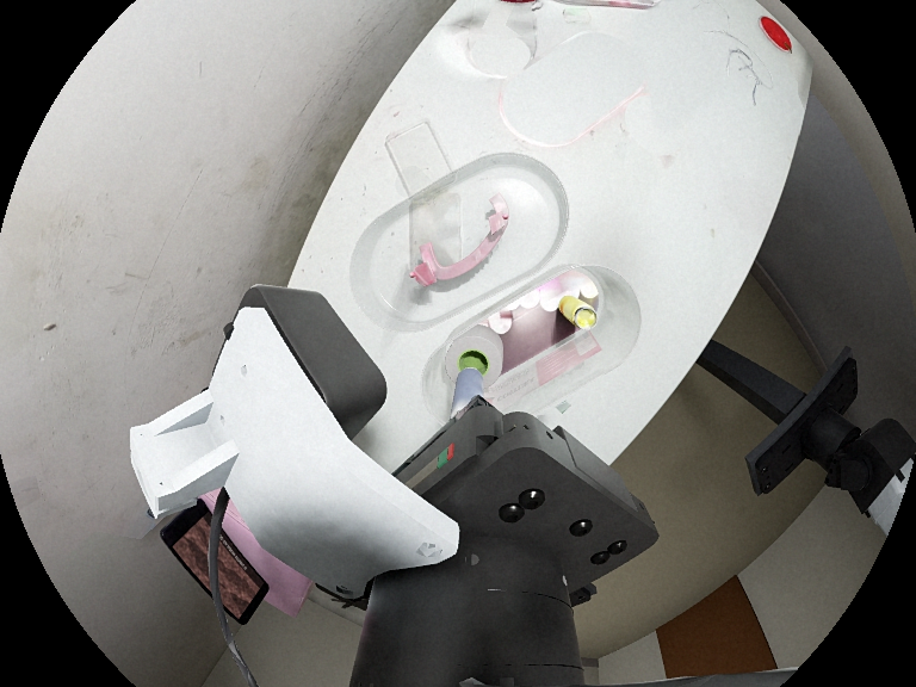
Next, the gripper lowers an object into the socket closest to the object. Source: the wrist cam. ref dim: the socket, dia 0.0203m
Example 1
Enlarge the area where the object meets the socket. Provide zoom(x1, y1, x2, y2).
zoom(390, 310, 510, 430)
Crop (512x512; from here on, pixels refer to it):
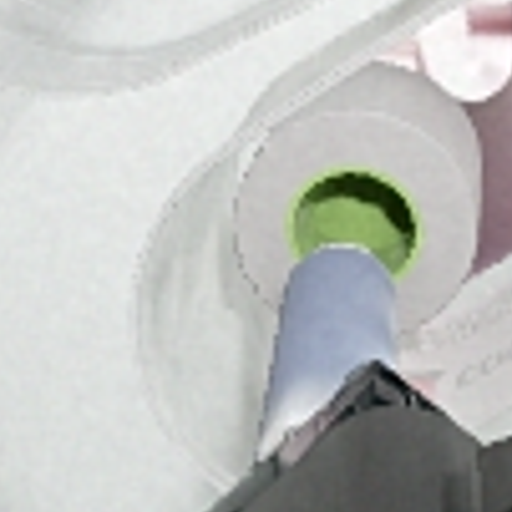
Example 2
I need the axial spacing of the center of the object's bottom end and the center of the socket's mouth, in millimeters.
14.8
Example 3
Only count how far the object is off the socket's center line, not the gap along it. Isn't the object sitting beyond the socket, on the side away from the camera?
Yes
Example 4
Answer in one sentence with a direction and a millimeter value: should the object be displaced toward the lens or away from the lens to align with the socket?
It should be displaced 3.5 mm toward the lens.
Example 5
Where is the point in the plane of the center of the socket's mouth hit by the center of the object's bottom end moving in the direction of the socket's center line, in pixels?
[351, 250]
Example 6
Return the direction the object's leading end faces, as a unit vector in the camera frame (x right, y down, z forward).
[0.08, -0.29, 0.95]
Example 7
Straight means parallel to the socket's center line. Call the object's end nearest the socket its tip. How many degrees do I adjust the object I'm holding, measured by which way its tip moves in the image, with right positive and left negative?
4°
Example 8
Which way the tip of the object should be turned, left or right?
It should be turned to the right.
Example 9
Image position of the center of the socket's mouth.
[354, 230]
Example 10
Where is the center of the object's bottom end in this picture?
[341, 284]
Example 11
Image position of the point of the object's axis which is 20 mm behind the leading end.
[335, 338]
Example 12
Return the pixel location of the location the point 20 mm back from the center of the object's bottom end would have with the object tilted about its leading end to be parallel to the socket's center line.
[325, 337]
